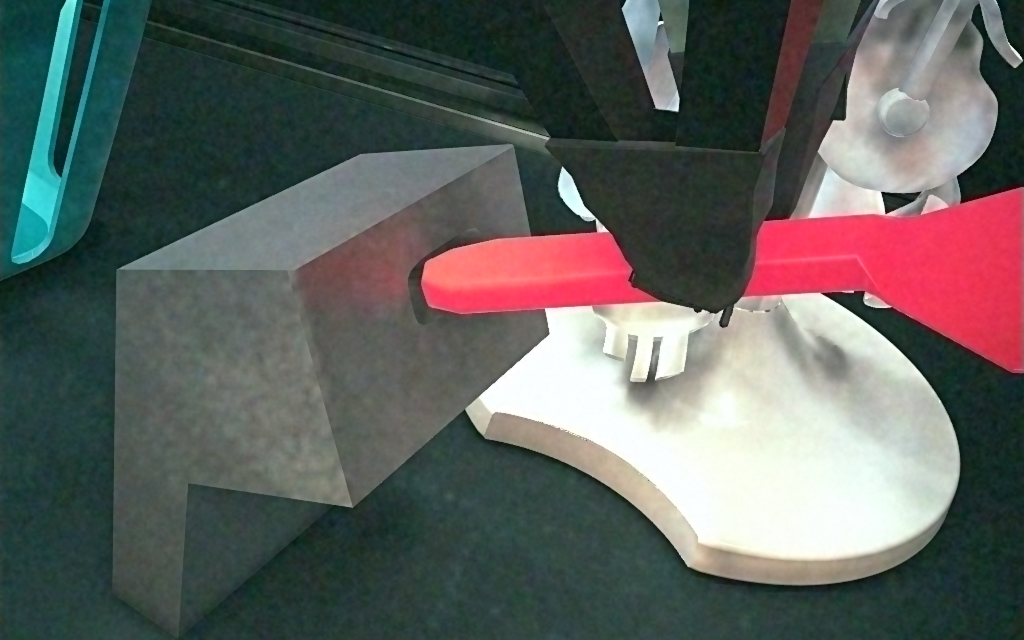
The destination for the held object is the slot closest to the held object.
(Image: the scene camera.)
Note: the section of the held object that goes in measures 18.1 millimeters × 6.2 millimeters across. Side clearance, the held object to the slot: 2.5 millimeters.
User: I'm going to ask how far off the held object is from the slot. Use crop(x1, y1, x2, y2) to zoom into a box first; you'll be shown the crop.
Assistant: crop(210, 40, 630, 460)
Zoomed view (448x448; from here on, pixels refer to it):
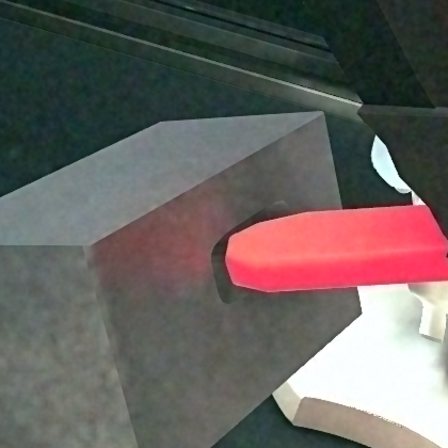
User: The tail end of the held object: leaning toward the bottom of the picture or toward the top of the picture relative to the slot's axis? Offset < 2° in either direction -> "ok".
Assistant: ok
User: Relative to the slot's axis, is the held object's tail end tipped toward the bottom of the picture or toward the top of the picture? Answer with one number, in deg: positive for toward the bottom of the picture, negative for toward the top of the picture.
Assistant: -1
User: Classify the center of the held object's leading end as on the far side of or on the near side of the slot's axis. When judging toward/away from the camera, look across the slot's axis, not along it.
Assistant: near side
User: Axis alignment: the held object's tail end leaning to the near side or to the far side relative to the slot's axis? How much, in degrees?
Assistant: 0°
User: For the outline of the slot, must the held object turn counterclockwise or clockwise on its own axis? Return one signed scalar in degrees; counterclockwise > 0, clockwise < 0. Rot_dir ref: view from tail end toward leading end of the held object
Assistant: -5
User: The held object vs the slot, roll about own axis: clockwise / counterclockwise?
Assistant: counterclockwise
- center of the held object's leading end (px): (238, 252)
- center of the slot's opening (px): (256, 251)
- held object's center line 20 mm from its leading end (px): (353, 249)
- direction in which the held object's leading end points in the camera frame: [-0.85, 0.00, 0.53]
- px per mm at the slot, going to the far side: 3.6
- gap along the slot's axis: 2.2 mm
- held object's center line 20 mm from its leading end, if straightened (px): (353, 252)
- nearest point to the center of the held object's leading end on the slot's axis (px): (267, 251)
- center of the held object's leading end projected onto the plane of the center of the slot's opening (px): (227, 251)
